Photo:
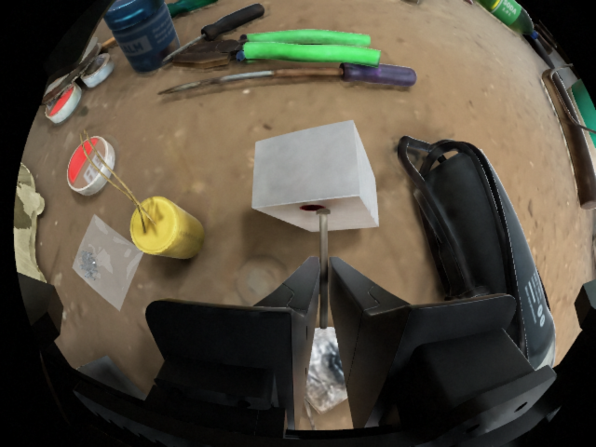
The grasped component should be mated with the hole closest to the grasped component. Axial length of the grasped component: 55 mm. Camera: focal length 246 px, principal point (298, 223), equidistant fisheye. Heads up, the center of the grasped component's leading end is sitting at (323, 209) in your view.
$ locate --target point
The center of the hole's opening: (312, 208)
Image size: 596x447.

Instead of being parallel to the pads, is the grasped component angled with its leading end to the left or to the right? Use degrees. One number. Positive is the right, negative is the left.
-1
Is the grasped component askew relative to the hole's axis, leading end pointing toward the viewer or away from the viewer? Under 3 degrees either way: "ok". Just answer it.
ok
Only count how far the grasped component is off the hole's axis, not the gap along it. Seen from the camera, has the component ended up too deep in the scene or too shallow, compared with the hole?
Too shallow
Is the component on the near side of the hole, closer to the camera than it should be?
Yes
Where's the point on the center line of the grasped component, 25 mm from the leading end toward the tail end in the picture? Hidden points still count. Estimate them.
(323, 263)
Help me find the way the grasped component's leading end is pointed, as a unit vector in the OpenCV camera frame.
[0.00, -0.98, 0.18]
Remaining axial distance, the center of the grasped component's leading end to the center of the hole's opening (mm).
2 mm
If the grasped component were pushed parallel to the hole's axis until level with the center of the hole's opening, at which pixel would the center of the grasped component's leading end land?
(323, 205)
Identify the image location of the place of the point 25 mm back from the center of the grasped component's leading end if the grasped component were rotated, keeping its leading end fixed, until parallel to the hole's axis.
(324, 263)
